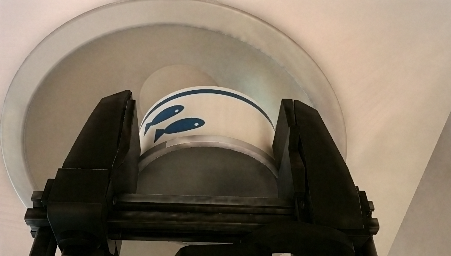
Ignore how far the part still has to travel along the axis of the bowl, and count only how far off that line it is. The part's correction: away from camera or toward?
Away from the camera.
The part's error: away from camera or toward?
Toward the camera.
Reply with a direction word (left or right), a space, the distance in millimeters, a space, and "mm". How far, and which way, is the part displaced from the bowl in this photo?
right 13.3 mm
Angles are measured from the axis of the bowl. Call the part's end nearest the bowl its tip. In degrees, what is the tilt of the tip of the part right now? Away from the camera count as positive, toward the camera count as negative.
-12°
